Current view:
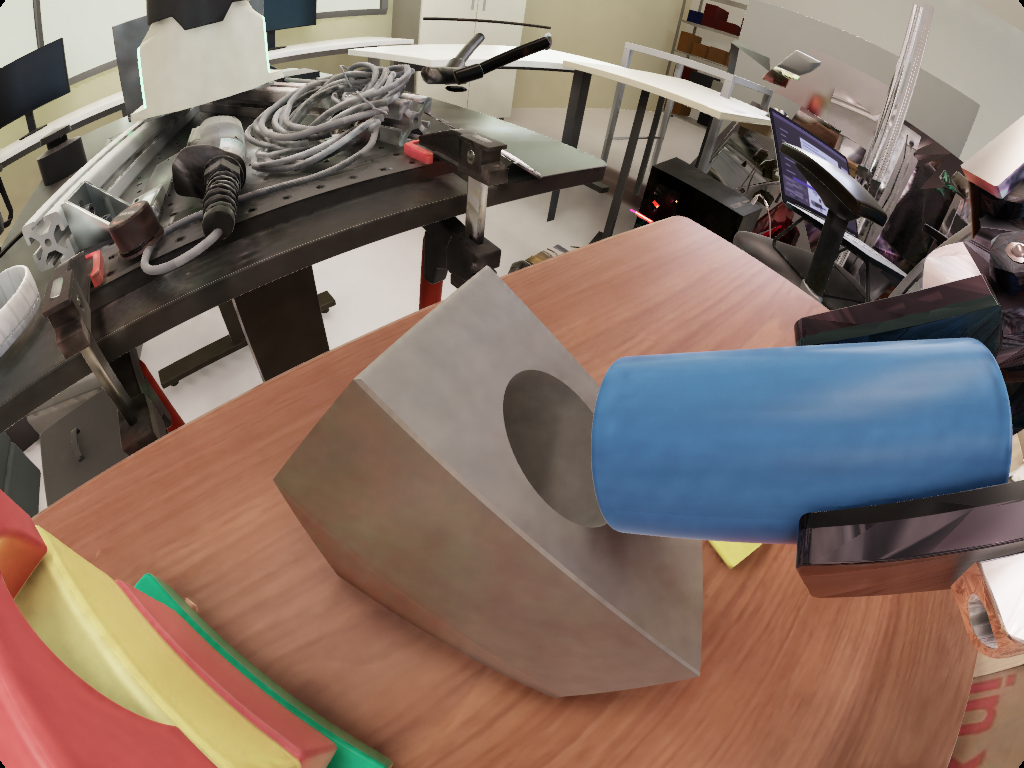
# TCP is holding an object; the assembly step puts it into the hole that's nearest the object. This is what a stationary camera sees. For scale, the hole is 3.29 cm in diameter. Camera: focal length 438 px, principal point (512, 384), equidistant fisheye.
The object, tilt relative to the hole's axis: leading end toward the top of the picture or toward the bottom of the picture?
up
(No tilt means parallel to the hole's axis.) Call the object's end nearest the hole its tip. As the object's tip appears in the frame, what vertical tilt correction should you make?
Tip tilted down
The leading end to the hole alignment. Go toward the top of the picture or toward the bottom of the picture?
up
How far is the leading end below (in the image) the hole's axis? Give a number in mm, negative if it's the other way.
5
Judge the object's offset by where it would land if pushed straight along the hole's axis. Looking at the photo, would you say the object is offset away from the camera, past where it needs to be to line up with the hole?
No
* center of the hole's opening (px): (568, 445)
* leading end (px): (625, 444)
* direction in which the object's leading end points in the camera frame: [-0.81, 0.04, 0.58]
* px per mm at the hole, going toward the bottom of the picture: 5.3
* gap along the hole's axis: 11 mm
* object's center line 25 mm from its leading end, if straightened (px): (751, 370)
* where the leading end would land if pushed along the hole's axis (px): (578, 470)
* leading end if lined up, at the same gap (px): (613, 418)
